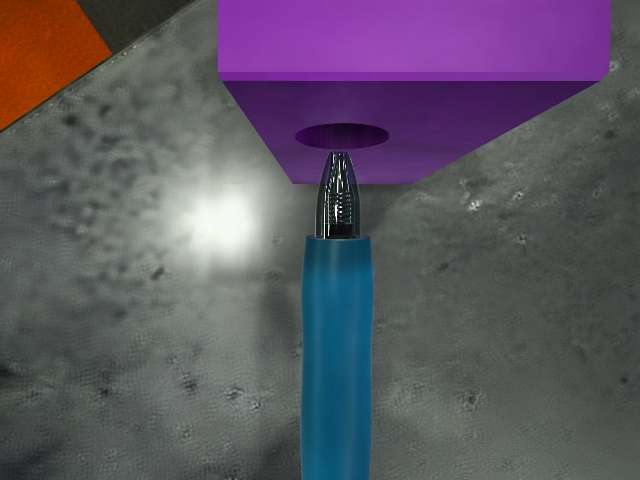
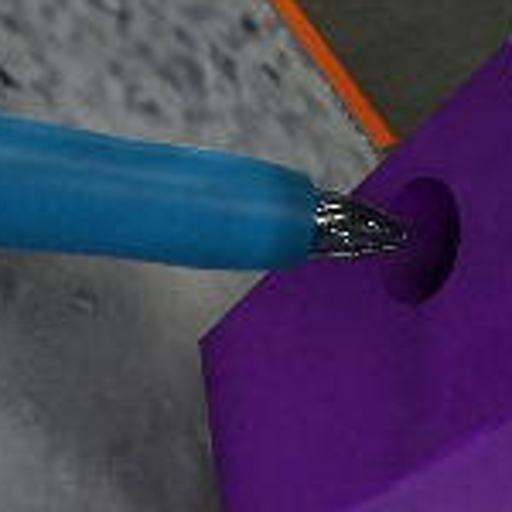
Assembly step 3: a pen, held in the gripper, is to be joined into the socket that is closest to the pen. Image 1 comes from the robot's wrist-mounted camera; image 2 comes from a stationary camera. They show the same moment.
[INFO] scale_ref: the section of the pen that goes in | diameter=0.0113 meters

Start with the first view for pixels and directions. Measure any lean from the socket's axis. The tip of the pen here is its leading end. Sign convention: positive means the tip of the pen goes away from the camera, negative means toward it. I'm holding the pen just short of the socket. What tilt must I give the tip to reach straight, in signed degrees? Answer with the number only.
5

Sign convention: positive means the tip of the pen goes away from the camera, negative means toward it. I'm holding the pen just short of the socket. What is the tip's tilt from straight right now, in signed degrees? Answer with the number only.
-5

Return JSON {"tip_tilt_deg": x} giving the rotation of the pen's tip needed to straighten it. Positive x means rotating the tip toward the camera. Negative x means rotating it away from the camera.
{"tip_tilt_deg": -5}
